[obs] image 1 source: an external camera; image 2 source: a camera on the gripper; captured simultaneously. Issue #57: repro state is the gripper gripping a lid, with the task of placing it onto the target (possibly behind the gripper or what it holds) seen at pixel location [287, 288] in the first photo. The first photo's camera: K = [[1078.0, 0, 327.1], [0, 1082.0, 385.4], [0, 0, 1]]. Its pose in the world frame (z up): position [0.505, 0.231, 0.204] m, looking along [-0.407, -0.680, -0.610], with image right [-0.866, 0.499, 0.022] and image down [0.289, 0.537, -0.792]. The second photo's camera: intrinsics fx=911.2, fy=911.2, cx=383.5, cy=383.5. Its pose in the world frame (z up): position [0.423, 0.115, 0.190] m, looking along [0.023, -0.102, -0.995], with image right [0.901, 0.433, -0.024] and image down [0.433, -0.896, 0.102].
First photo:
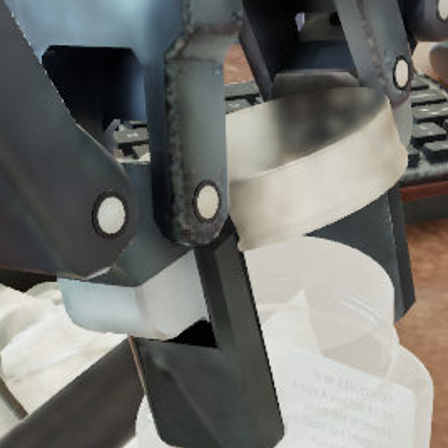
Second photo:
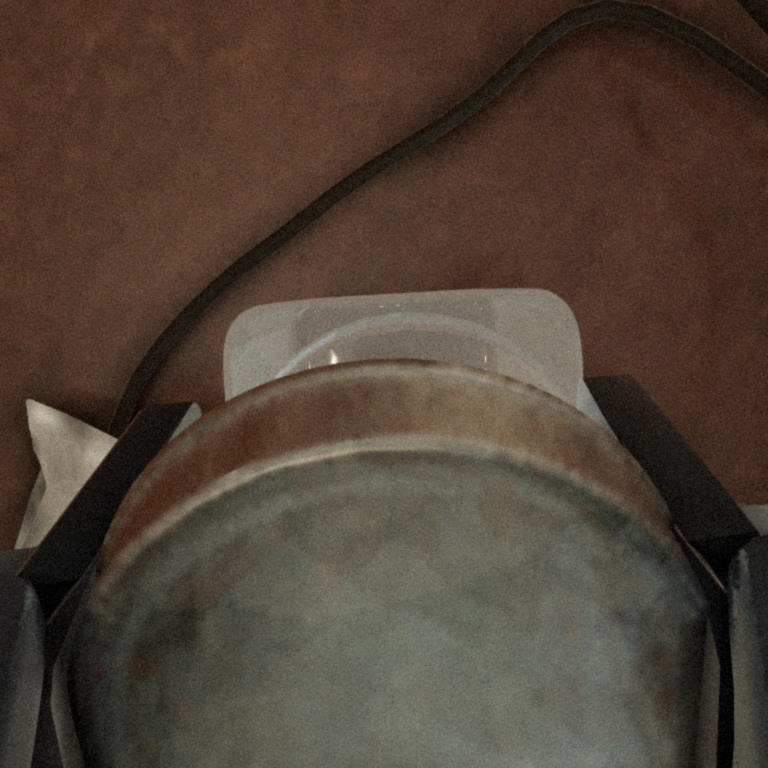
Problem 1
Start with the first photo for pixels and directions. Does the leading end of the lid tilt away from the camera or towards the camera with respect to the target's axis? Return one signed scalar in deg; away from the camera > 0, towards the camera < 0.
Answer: -10

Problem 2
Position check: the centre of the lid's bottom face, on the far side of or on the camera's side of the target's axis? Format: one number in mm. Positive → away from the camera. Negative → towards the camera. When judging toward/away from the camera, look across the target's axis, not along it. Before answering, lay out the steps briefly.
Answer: The first photo: leading end at (273, 198), target at (287, 288)
The second photo: leading end at (391, 623), target at (413, 523)
Let g be the gap along the axis, d the offset away from the first photo's camera, and s the offset to the right in the first photo
s ≈ -2.1 mm
In the first photo it looks 14.6 mm out along the axis: 0.84 g + 0.54 d = 14.6
In the second photo it looks -2.0 mm across the axis (right is positive): -0.82 d - 0.57 s = -2.0
Solving: g = 14.9 mm, d = 3.9 mm
Answer: 3.9

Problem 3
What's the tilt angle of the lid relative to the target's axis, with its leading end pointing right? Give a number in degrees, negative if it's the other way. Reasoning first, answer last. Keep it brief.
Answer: Leading end at (273, 198)
10 mm back along its center line: (254, 139)
If it were straight, that would be at (273, 140)
The difference has a component of 18.6 px left
At about 6.39 px/mm, that's 18.6 / 6.39 = 2.9 mm
Its tail end leans asin(2.9 / 10) = 17° that way, so its leading end points right
Answer: 17

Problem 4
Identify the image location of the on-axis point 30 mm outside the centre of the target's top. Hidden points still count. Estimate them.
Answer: (286, 119)

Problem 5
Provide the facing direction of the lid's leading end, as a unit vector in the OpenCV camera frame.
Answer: [0.28, 0.85, 0.45]

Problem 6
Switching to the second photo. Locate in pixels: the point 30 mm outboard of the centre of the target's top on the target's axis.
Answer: (417, 650)

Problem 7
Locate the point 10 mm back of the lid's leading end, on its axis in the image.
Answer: (393, 722)

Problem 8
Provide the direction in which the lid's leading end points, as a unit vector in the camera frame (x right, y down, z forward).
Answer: [-0.01, -0.43, 0.90]

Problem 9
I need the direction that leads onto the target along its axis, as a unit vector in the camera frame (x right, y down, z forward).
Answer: [0.02, -0.10, 0.99]

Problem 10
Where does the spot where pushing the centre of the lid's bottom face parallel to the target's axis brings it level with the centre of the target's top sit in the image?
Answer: (393, 565)

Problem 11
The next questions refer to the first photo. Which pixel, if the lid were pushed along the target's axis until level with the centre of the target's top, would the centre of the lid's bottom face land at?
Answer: (274, 276)
